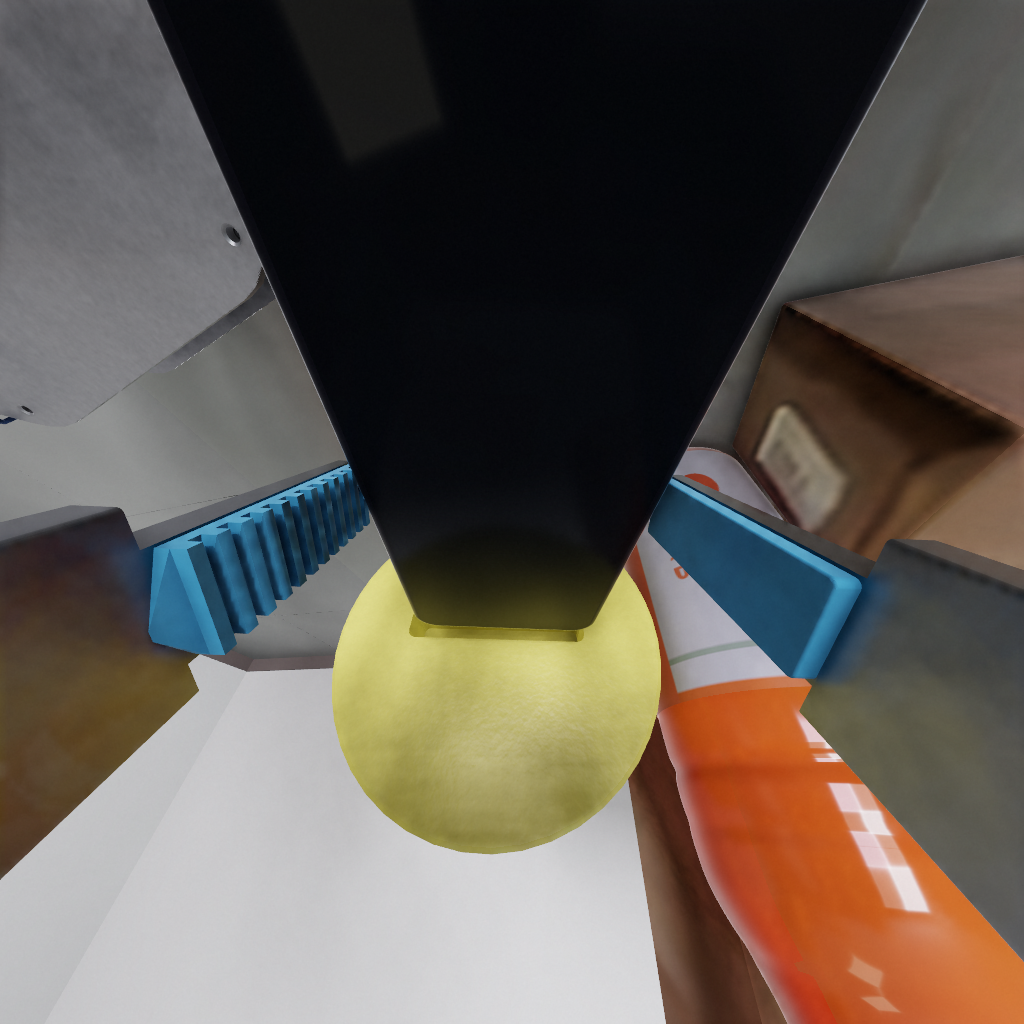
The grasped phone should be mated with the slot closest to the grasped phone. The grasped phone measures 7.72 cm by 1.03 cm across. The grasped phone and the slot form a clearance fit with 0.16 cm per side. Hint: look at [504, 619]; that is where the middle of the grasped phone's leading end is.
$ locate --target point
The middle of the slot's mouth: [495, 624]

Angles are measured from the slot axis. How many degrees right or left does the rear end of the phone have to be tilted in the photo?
4° left.
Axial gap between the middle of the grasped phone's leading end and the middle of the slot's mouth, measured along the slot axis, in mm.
5.0 mm
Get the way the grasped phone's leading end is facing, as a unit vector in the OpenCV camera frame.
[-0.03, 0.68, 0.73]
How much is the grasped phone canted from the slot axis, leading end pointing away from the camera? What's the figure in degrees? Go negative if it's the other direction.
+1
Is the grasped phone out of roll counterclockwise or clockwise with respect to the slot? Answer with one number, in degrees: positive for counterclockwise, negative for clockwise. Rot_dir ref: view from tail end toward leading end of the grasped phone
+1
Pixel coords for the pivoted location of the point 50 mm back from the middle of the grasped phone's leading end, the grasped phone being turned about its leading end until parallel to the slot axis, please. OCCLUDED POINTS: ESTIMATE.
[495, 554]
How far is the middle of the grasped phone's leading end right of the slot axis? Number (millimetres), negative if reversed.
+4.5
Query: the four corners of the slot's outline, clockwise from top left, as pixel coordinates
[414, 608], [581, 612], [584, 642], [407, 636]
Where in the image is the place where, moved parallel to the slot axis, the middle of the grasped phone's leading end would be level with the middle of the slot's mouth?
[505, 623]
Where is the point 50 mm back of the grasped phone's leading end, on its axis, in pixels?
[507, 555]
